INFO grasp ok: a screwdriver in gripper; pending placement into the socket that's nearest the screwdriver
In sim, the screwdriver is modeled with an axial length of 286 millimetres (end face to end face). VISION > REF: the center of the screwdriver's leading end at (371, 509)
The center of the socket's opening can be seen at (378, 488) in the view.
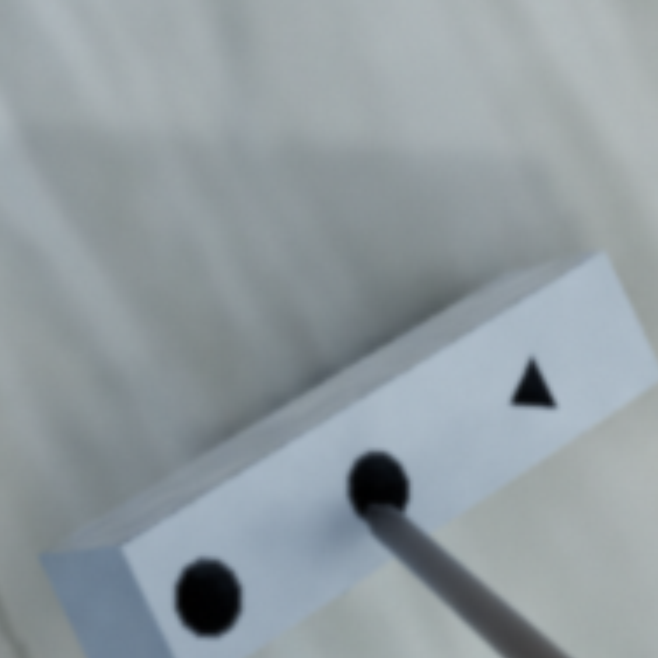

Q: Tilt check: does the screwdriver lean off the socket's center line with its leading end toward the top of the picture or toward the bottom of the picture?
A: Up

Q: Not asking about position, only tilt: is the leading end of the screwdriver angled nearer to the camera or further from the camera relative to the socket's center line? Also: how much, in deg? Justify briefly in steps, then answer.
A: Leading end at (371, 509)
50 mm back along its center line: (470, 598)
If it were straight, that would be at (613, 479)
The difference has a component of 131.3 px nearer to the camera
At about 6.79 px/mm, that's 131.3 / 6.79 = 19.3 mm
Its rear end leans asin(19.3 / 50) = 23° that way, so its leading end points further from the camera
So: Further, 23°

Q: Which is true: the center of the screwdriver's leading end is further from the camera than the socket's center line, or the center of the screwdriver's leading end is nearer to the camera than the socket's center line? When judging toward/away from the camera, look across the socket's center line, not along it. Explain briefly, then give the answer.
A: Leading end at (371, 509), socket at (378, 488)
Gap along the axis ≈ 0.4 mm
Pushed straight in, it lands at (369, 509)
Its miss has a component of 12.3 px nearer to the camera
Scale that way ≈ 6.01 px/mm
Offset = 12.3 / 6.01 = 2.0 mm
So: Nearer

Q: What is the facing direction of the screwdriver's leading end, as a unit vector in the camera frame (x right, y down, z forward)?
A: [-0.10, -0.07, 0.99]
